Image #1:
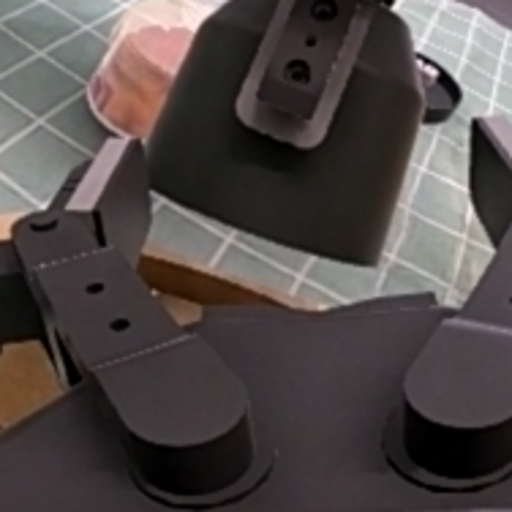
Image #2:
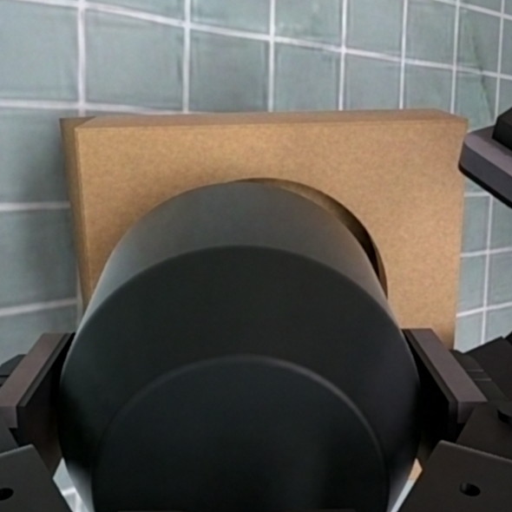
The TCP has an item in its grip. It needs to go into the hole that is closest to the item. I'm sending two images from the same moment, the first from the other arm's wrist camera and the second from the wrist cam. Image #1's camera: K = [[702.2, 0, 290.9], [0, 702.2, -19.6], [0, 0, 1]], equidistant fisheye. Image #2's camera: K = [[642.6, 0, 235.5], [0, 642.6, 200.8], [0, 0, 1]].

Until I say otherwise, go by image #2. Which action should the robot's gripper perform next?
Shift the item 0.007 m right and 0.005 m away from the camera. Then slide it straight in.
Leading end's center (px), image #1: [254, 221]
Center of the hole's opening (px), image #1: [207, 298]
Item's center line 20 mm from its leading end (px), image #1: [278, 157]
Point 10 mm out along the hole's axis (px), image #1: [218, 266]
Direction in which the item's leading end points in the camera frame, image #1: [-0.35, 0.91, -0.24]
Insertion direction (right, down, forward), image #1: [-0.33, 0.91, -0.25]
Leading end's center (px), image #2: [238, 322]
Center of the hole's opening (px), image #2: [260, 301]
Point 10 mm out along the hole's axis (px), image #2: [262, 315]
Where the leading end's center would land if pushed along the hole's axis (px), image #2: [237, 287]
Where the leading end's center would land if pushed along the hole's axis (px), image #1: [225, 299]
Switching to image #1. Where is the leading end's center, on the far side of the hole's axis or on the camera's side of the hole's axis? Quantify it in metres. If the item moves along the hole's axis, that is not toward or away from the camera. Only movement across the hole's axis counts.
Far side, 0.007 m
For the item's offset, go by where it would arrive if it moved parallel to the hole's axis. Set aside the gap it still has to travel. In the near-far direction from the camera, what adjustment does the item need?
Move it nearer the camera.
